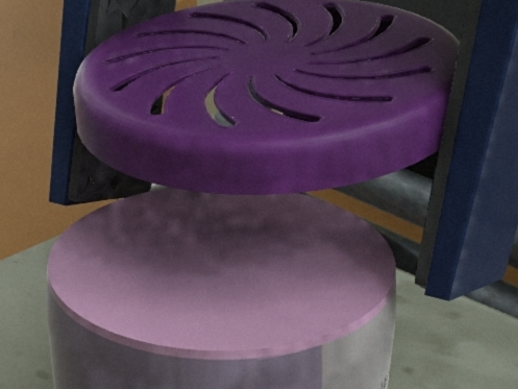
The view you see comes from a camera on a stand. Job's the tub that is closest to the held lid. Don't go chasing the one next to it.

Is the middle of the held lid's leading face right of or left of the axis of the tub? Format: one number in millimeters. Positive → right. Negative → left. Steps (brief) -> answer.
Bottom at (265, 105), tub at (217, 257)
Gap along the axis ≈ 22.0 mm
Pushed straight on, it lands at (262, 225)
Its miss has a component of 44.5 px right
Scale that way ≈ 6.01 px/mm
Offset = 44.5 / 6.01 = 7.4 mm
Answer: +7.4

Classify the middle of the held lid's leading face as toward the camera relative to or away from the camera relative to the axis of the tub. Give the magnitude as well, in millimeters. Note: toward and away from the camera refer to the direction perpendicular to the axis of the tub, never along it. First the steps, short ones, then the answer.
Bottom at (265, 105), tub at (217, 257)
Gap along the axis ≈ 22.0 mm
Pushed straight on, it lands at (262, 225)
Its miss has a component of 33.3 px away from the camera
Scale that way ≈ 2.77 px/mm
Offset = 33.3 / 2.77 = 12.0 mm
Answer: away, 12.0 mm

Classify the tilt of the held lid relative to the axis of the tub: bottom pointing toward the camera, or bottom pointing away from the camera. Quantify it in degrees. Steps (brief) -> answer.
If it were straight, the held lid would be seen about 68° from end-on
It's seen about 66° from end-on
Its top leans 68 - 66 = 2° toward the camera, so its bottom points away from the camera
Answer: away, 2 degrees

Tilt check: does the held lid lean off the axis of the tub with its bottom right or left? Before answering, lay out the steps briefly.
Bottom at (265, 105)
10 mm back along its center line: (264, 47)
If it were straight, that would be at (267, 47)
The difference has a component of 2.7 px left
At about 6.37 px/mm, that's 2.7 / 6.37 = 0.4 mm
Its top leans asin(0.4 / 10) = 2° that way, so its bottom points right
Answer: right

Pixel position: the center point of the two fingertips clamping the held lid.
(265, 232)

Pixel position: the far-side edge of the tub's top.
(221, 183)

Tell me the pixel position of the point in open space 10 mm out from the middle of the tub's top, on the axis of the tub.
(218, 203)

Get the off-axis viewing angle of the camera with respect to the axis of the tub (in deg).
61 degrees

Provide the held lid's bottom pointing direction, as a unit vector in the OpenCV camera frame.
[0.12, 0.85, 0.52]

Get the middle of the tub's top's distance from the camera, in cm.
20.9 cm
